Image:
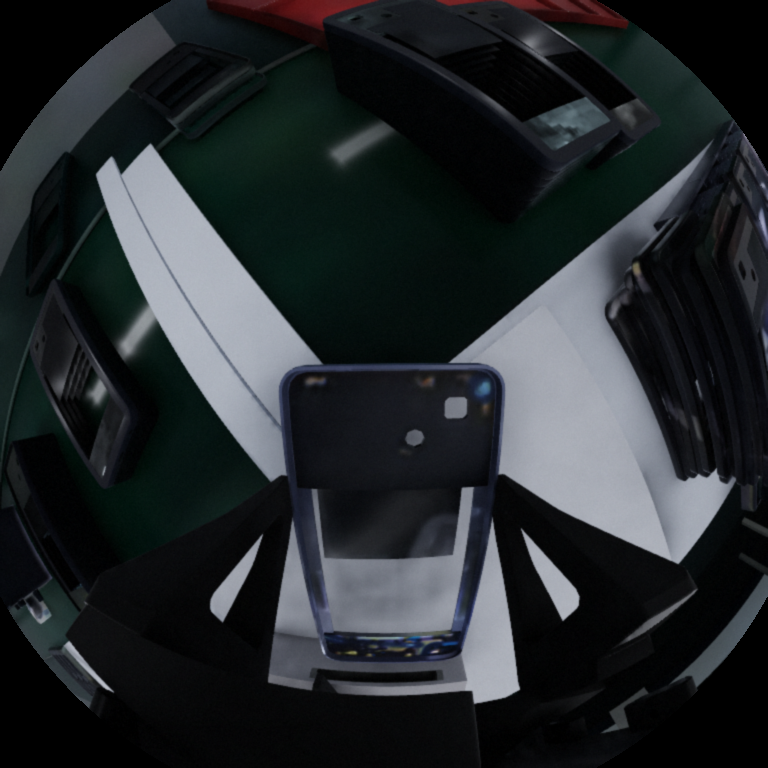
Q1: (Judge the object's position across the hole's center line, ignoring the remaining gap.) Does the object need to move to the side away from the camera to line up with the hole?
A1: Yes

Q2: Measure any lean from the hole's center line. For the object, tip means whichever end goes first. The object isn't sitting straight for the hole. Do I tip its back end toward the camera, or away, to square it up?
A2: Away

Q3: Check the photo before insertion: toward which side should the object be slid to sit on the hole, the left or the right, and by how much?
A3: The left, 11 mm

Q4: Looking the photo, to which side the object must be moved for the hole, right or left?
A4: Left
